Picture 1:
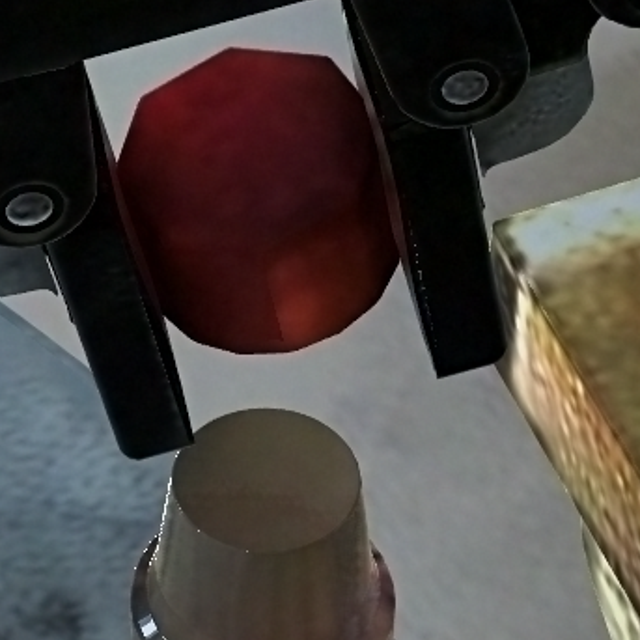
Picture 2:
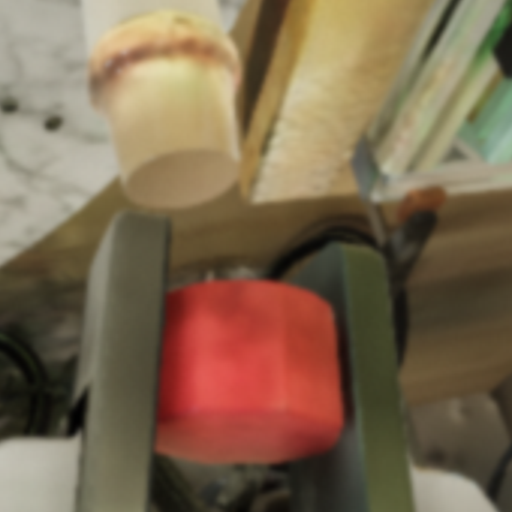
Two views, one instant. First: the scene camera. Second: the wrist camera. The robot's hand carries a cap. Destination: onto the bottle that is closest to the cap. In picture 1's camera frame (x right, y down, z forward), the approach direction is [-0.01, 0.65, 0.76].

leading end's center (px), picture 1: (273, 248)
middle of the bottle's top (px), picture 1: (266, 478)
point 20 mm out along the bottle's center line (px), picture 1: (271, 339)
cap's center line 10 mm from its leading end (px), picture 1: (255, 180)
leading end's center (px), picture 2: (238, 319)
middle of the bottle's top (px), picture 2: (182, 180)
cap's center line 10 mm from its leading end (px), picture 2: (239, 399)
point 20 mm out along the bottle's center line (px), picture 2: (206, 306)
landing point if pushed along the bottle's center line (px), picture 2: (204, 156)
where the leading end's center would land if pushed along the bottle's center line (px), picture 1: (266, 421)
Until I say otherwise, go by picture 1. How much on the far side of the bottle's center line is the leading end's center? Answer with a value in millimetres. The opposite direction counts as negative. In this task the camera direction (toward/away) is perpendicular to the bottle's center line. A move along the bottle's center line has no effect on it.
7
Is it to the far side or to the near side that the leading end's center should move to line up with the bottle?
near side
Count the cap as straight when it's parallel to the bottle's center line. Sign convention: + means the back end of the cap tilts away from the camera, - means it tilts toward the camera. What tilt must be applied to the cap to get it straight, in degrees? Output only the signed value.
+4.2
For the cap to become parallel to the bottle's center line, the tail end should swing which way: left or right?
right
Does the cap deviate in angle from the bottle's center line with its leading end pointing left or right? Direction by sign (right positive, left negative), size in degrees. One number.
10.7
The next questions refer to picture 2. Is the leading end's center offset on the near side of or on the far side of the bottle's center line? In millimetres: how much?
6 mm to the near side
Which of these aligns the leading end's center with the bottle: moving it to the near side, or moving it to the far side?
far side
